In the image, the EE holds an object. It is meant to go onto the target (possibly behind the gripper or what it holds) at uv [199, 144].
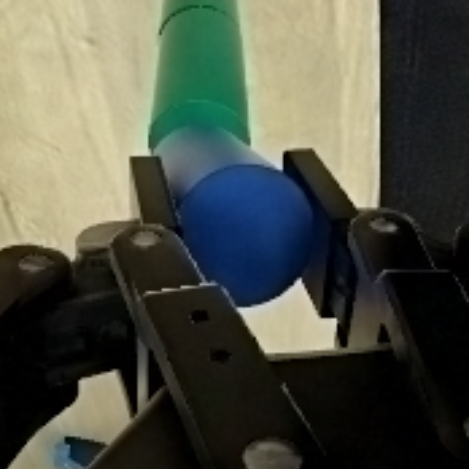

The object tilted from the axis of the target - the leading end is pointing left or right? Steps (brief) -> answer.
Leading end at (199, 178)
50 mm back along its center line: (235, 226)
If it were straight, that would be at (193, 317)
The difference has a component of 36.6 px right
At about 4.67 px/mm, that's 36.6 / 4.67 = 7.8 mm
Its tail end leans asin(7.8 / 50) = 9° that way, so its leading end points left
Answer: Left

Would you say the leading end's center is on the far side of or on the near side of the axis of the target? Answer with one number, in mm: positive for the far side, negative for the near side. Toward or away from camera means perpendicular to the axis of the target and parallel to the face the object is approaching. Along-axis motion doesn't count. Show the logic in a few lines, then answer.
Leading end at (199, 178), target at (199, 144)
Gap along the axis ≈ 15.3 mm
Pushed straight on, it lands at (200, 145)
Its miss has a component of 0.7 px to the far side
Scale that way ≈ 2.87 px/mm
Offset = 0.7 / 2.87 = 0.2 mm
Answer: +0.2

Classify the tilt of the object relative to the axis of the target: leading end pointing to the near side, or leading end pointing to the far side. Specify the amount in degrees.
Far side, 27 deg

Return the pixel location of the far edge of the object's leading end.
(201, 230)

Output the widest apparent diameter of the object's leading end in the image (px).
109 px

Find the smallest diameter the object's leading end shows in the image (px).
105 px

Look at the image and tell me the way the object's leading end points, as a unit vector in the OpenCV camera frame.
[0.00, -0.18, 0.98]
